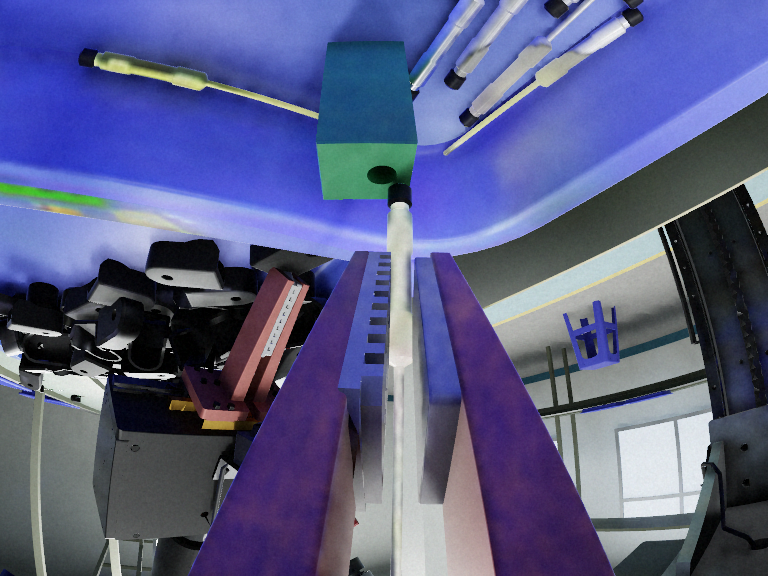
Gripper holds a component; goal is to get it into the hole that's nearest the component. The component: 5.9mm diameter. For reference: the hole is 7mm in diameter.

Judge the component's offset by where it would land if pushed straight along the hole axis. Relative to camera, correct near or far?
Near
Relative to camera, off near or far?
Far
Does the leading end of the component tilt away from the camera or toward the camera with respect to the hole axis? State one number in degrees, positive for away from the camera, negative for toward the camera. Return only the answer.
1
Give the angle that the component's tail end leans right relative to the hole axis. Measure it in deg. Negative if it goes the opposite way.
-3
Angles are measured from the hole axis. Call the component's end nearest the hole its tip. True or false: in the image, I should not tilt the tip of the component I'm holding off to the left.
False
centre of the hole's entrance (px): (381, 175)
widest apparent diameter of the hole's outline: 30 px
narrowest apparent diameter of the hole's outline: 19 px
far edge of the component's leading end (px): (399, 196)
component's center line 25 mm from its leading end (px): (399, 282)
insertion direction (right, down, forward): [-0.04, -0.92, 0.39]
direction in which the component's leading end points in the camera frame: [0.02, -0.91, 0.40]
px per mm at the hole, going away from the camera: 2.7
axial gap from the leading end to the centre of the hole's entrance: 1 mm
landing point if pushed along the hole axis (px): (399, 184)
